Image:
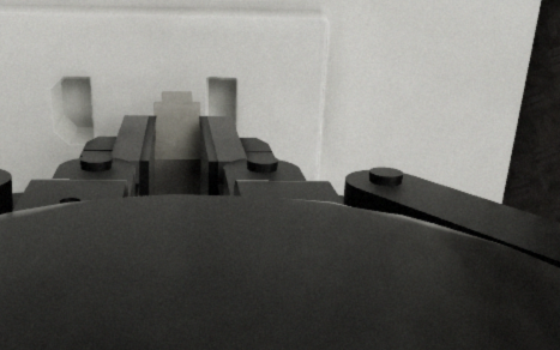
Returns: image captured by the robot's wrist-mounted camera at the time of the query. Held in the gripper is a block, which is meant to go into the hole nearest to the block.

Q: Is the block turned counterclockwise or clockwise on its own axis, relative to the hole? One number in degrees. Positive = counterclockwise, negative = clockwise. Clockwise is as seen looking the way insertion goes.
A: -0.6

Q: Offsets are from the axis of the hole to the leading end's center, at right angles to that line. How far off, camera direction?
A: 1.5 mm too close to the camera.

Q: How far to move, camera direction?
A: 1.5 mm away from the camera.

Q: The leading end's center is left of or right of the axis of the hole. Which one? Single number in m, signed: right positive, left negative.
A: -0.0098

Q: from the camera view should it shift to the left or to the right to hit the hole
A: to the right

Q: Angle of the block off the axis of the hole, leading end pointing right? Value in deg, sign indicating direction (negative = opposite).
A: -5.6

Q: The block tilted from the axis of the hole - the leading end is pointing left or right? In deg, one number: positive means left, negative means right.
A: 5.6

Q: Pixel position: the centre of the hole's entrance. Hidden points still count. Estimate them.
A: (221, 114)

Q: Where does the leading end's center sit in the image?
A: (176, 128)

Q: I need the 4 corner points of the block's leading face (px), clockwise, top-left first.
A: (161, 91), (192, 91), (191, 164), (162, 164)

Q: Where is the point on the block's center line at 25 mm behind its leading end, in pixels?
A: (177, 179)

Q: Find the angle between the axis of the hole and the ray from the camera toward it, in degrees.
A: 23.6°

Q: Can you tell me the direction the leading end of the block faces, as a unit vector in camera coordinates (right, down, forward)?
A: [-0.04, -0.43, 0.90]

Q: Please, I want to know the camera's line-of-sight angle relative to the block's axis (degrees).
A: 24.0°

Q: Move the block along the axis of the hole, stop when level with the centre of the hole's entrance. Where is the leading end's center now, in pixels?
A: (182, 102)

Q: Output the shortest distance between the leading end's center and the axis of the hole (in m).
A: 0.0099 m
